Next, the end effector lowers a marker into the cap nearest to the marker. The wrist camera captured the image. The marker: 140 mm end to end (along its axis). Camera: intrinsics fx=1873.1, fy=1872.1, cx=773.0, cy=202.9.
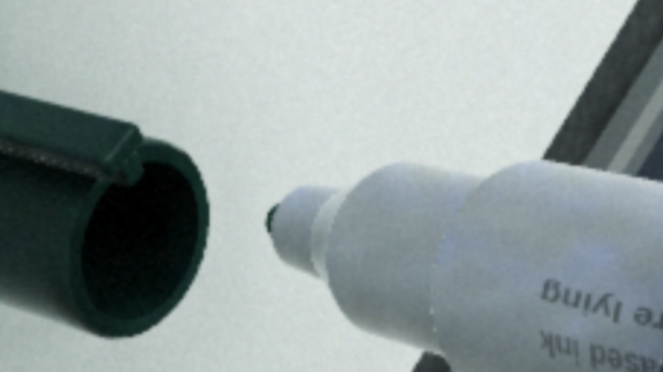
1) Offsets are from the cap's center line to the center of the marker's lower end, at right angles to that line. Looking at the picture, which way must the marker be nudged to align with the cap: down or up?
Down
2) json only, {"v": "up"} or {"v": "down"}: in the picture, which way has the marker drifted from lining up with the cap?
{"v": "up"}
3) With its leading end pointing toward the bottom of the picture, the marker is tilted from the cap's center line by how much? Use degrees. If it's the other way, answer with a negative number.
0
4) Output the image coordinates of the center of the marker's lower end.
(276,219)
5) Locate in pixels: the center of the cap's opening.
(141,240)
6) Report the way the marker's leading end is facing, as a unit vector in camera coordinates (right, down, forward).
[-0.76, -0.14, 0.63]
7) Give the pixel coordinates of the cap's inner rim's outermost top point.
(164,161)
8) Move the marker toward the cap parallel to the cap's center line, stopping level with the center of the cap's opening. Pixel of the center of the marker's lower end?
(152,187)
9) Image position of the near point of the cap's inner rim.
(84,226)
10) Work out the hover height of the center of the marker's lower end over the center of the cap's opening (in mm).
13 mm
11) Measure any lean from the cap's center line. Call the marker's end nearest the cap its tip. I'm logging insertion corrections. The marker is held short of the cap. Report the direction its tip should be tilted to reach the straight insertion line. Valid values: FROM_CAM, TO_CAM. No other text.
TO_CAM
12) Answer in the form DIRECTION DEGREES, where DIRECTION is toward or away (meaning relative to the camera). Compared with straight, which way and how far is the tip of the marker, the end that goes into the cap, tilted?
away 16
